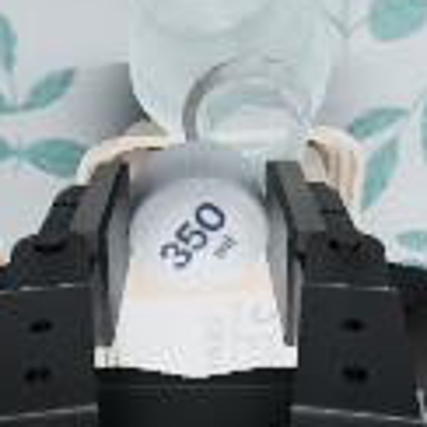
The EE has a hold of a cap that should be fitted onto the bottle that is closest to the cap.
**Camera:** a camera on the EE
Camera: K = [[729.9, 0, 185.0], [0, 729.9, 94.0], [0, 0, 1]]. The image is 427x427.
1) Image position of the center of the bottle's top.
(256, 149)
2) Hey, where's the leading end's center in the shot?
(195, 195)
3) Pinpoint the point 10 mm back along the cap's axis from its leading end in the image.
(198, 224)
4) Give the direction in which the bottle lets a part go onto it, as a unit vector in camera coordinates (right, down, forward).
[-0.07, -0.50, 0.87]
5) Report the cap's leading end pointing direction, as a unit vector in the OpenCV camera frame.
[-0.04, -0.48, 0.88]
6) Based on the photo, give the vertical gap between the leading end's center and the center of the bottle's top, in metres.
0.0082 m
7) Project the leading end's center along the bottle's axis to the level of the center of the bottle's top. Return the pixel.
(192, 173)
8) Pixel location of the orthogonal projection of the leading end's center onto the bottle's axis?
(262, 170)
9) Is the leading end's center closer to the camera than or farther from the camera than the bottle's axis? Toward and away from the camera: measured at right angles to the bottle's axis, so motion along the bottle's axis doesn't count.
Farther
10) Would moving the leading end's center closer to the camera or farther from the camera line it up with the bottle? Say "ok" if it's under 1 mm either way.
Closer
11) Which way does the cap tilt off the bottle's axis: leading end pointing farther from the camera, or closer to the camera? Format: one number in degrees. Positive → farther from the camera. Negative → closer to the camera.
2
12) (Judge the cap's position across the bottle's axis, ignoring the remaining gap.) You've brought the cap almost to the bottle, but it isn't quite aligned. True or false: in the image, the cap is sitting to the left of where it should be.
True
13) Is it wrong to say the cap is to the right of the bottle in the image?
Yes
